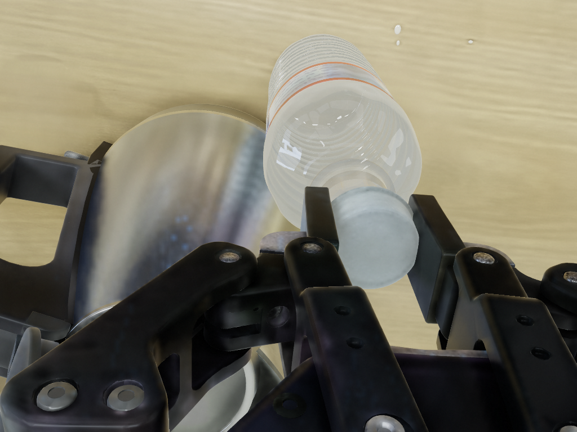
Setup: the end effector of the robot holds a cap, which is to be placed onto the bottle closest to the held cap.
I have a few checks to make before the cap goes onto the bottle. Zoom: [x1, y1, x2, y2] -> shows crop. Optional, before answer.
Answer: [280, 110, 450, 280]
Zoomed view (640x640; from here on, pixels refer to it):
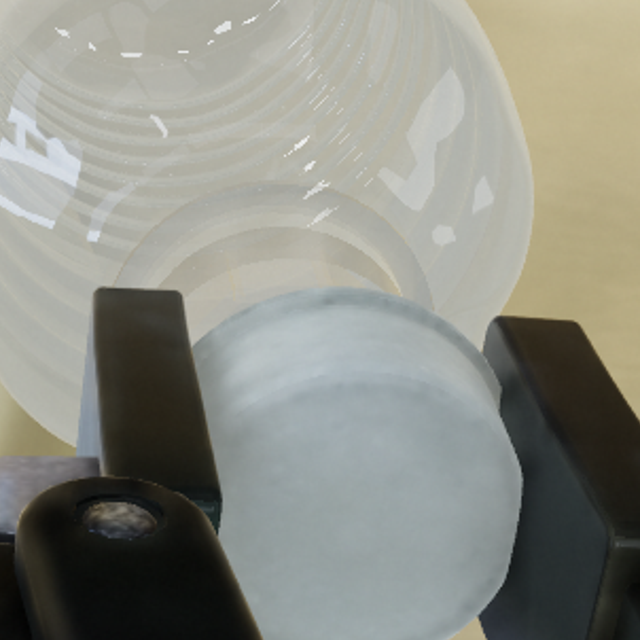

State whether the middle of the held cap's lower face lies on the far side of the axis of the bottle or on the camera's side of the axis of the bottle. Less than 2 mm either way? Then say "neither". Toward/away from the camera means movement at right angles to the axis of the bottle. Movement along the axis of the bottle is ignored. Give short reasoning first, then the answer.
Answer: Leading end at (325, 453), bottle at (282, 393)
Gap along the axis ≈ 18.2 mm
Pushed straight on, it lands at (296, 356)
Its miss has a component of 32.2 px towards the camera
Scale that way ≈ 10.33 px/mm
Offset = 32.2 / 10.33 = 3.1 mm
Answer: camera's side

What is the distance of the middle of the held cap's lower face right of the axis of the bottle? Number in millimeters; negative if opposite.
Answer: 2.0
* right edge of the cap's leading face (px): (505, 404)
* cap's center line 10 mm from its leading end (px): (344, 516)
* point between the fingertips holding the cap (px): (315, 412)
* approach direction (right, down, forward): [-0.01, -0.44, 0.90]
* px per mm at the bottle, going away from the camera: 10.3
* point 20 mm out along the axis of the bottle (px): (312, 504)
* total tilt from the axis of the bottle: 1°
